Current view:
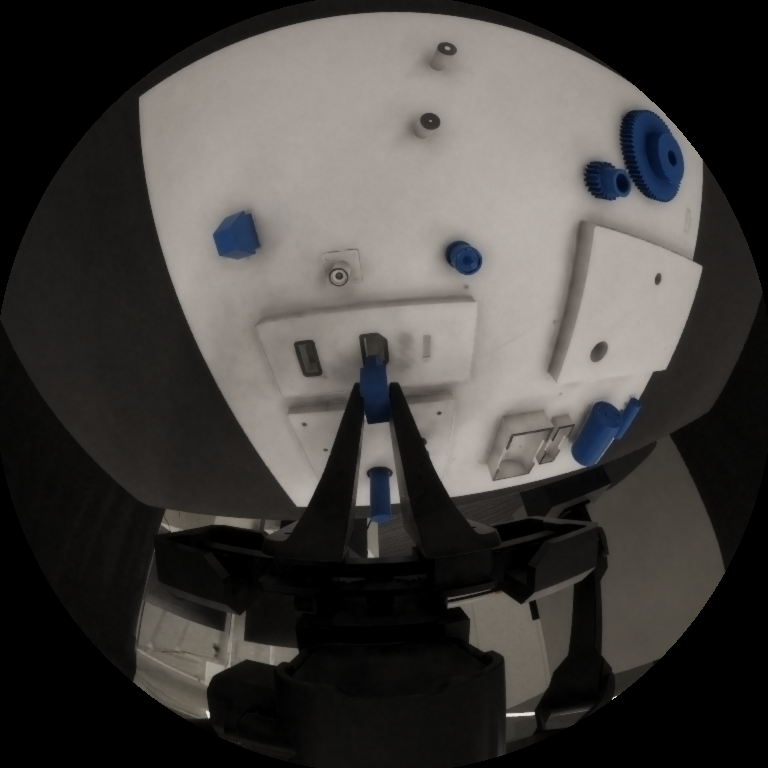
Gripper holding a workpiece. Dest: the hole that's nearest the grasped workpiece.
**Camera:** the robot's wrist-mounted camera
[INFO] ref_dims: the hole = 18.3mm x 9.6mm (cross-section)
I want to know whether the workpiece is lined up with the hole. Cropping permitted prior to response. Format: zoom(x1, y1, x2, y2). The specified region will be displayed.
zoom(320, 330, 440, 450)
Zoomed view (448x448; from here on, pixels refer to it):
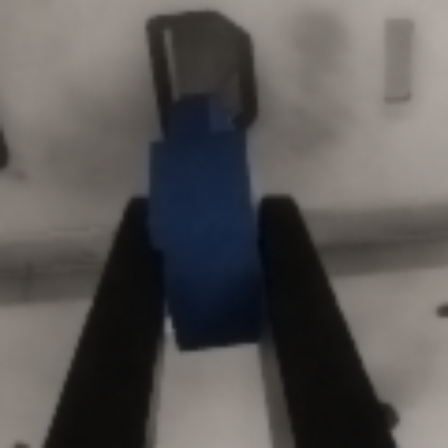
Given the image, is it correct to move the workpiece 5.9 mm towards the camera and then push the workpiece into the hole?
Yes. It's already straight, so go ahead.
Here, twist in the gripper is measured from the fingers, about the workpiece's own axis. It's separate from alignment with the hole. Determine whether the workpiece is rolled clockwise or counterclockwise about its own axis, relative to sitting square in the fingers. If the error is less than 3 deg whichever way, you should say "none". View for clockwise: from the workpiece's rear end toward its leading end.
counterclockwise
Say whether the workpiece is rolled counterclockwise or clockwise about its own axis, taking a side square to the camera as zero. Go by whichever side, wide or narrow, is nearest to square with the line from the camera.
counterclockwise
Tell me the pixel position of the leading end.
(207, 151)
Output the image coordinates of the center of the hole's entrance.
(204, 81)
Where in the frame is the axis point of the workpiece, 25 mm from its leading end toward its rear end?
(213, 274)
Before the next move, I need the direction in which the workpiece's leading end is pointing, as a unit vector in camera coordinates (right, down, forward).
[-0.05, -0.63, 0.78]
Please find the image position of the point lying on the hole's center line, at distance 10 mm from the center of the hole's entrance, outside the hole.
(205, 121)
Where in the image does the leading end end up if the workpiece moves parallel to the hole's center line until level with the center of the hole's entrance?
(206, 116)
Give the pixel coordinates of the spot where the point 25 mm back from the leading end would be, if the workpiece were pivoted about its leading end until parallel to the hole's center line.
(210, 274)
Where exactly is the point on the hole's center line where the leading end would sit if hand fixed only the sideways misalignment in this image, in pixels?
(205, 115)
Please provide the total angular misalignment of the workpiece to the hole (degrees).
0.7 deg
